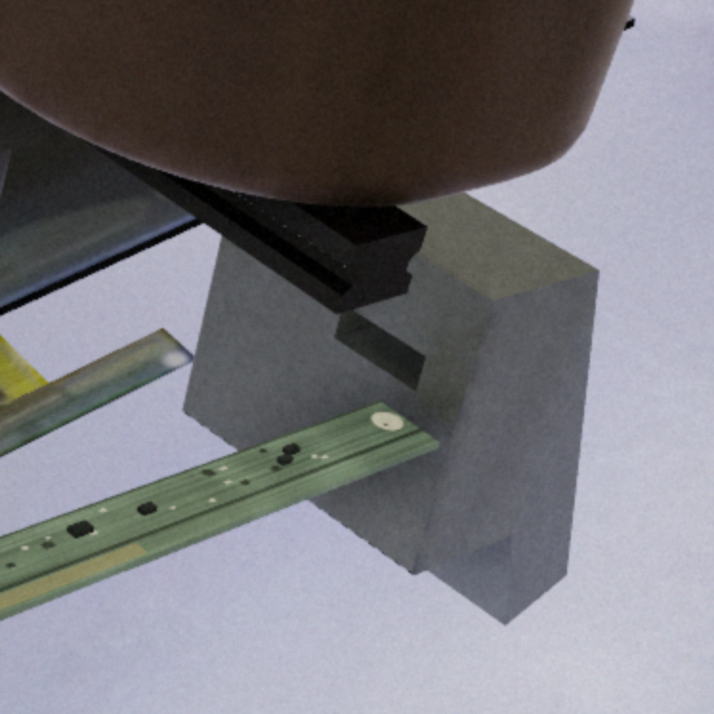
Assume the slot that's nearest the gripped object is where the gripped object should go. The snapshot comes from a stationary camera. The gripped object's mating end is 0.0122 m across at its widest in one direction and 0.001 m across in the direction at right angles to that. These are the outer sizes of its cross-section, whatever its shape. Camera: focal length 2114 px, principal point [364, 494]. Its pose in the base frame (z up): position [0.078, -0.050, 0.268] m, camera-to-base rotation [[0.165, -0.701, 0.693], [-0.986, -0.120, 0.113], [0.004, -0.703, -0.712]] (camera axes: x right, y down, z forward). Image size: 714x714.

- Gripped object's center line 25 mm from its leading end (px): [294, 467]

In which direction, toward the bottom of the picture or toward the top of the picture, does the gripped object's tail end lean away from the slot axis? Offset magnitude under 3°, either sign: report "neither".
neither

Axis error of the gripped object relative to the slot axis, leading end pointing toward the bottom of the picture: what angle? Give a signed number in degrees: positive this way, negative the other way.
-1
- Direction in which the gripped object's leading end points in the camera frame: [0.65, -0.26, 0.71]
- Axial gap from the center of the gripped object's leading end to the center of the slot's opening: 2.7 mm
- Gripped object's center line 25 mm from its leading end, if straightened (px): [292, 463]

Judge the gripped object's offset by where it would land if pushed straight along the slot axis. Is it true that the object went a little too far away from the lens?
No

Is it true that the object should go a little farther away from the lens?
Yes

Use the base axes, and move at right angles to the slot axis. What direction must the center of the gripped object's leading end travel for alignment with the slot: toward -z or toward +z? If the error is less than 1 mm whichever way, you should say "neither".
+z
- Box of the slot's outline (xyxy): [334, 303, 426, 391]

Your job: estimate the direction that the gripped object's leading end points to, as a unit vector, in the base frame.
[0.79, -0.53, -0.32]

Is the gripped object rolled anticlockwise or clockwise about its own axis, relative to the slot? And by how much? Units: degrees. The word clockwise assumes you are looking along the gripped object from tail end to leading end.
Clockwise, 2°
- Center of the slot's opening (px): [379, 347]
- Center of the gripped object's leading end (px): [408, 424]
